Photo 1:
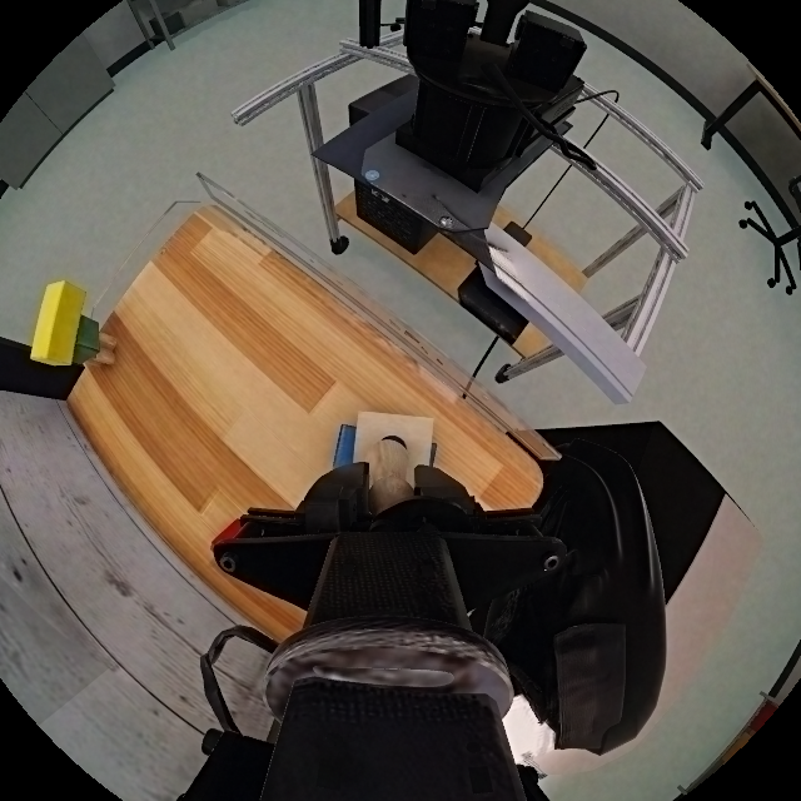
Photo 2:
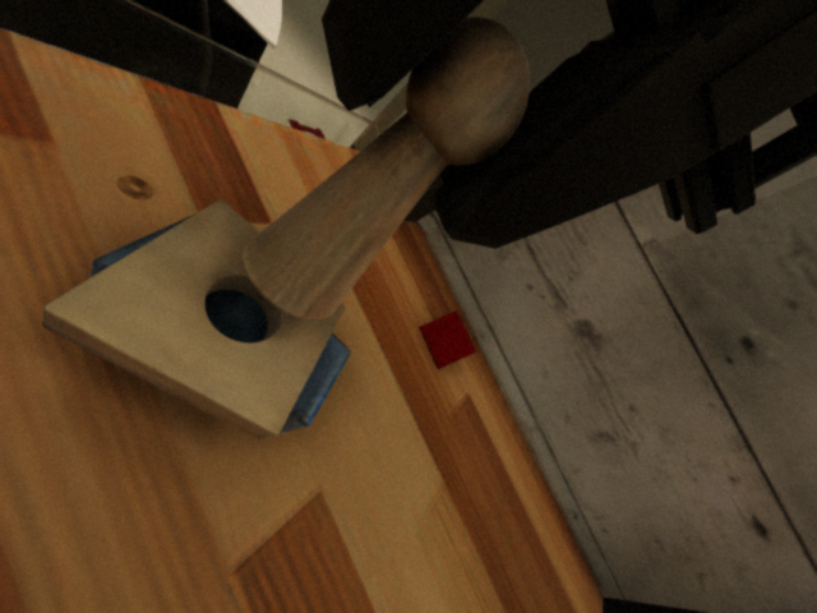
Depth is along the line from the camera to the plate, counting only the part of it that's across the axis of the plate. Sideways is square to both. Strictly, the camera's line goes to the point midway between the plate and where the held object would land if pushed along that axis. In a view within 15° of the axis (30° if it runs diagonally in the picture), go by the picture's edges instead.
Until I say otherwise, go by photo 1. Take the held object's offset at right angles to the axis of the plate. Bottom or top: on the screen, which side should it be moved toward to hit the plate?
top

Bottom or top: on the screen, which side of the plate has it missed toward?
bottom

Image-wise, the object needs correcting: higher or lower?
Higher

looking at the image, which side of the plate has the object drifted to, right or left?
left

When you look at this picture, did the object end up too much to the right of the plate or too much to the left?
left

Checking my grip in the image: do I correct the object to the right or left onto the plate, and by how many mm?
Right, 3.5 mm

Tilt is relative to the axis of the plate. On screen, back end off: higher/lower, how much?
Lower, 15°

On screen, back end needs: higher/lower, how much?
Higher, 15°
